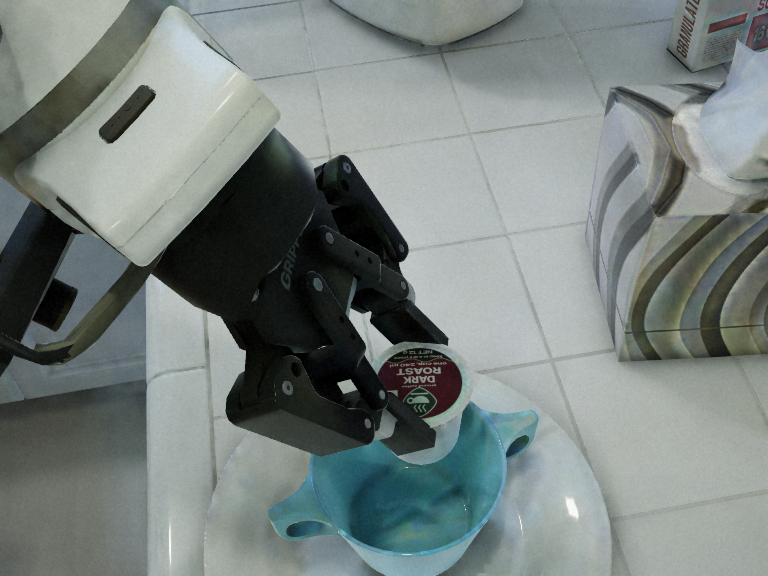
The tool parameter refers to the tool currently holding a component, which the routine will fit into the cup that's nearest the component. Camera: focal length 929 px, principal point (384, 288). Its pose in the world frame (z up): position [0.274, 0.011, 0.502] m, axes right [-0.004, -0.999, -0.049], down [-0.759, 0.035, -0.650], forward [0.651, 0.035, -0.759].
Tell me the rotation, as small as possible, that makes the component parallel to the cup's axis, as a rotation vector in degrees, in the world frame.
[1, -1, 0]
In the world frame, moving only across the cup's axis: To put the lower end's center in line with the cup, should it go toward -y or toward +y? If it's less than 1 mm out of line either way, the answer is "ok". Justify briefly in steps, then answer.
Move to the right ≈ -7.6 mm, along [0.02, -1.00, 0.00]
Move further from the camera ≈ -14.8 mm, along [1.00, 0.02, 0.00]
y: -7.6 × -1.0 + -14.8 × 0.02 = 7.3 mm
=> +y
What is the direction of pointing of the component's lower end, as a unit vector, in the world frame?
[-0.01, -0.01, -1.00]
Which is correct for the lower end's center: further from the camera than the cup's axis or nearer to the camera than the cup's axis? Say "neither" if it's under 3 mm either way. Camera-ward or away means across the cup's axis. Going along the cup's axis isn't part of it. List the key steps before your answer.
Lower end at (421, 435), cup at (407, 462)
Gap along the axis ≈ 0.8 mm
Pushed straight in, it lands at (421, 436)
Its miss has a component of 25.7 px further from the camera
Scale that way ≈ 1.74 px/mm
Offset = 25.7 / 1.74 = 14.8 mm
=> further
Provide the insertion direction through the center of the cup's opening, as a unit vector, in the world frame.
[0.00, 0.00, -1.00]
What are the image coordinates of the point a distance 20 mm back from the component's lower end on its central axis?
(420, 413)
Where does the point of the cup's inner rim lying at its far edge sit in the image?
(404, 383)
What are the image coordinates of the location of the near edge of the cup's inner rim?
(411, 552)
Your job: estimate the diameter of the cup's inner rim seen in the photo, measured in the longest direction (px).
190 px
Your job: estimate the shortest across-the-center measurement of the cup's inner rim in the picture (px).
167 px
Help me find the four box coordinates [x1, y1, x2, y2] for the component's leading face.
[386, 406, 456, 466]
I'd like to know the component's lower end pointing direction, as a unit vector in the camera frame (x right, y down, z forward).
[0.06, 0.66, 0.75]
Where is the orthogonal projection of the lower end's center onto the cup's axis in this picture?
(407, 461)
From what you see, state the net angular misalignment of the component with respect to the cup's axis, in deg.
1°
